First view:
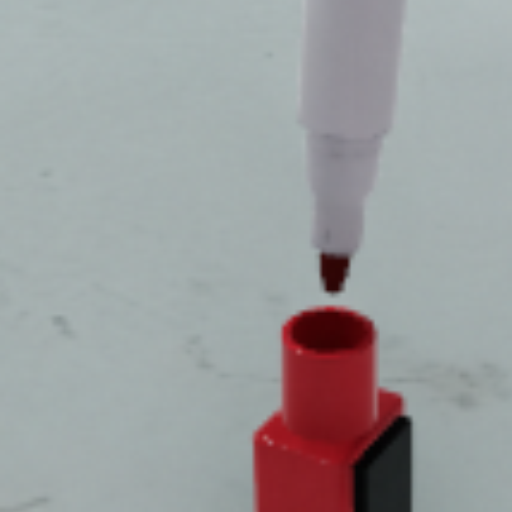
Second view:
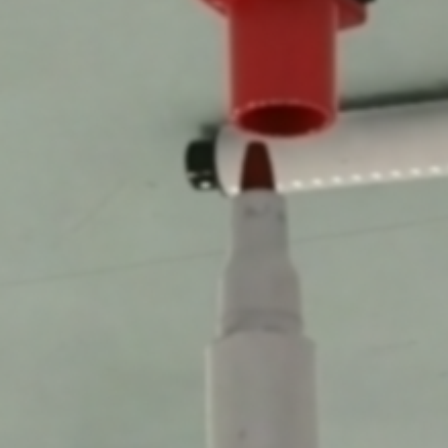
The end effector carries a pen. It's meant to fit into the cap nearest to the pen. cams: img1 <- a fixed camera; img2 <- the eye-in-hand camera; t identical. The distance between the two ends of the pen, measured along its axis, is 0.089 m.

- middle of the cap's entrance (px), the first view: (328, 331)

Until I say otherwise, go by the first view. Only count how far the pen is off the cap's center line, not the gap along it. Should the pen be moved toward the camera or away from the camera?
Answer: toward the camera

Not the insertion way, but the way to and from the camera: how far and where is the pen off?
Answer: 2.9 mm too far from the camera

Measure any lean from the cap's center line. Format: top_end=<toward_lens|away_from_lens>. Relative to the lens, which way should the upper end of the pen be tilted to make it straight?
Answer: top_end=toward_lens

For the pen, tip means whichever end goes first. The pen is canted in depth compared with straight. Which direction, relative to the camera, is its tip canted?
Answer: Toward the camera
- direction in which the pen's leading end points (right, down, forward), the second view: [-0.03, -0.97, 0.22]

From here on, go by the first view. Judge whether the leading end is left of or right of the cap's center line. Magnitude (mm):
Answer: right, 0.4 mm
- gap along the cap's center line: 2.7 mm
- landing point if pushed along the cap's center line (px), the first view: (332, 315)
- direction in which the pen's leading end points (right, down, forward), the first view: [-0.10, 0.85, 0.52]
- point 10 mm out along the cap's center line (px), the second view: (284, 233)
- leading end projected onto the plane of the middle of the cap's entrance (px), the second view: (256, 112)
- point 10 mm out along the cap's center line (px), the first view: (327, 241)
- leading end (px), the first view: (332, 291)
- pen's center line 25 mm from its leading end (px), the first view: (351, 50)
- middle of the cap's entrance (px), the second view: (283, 120)
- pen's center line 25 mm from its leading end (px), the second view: (264, 428)
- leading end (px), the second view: (256, 143)
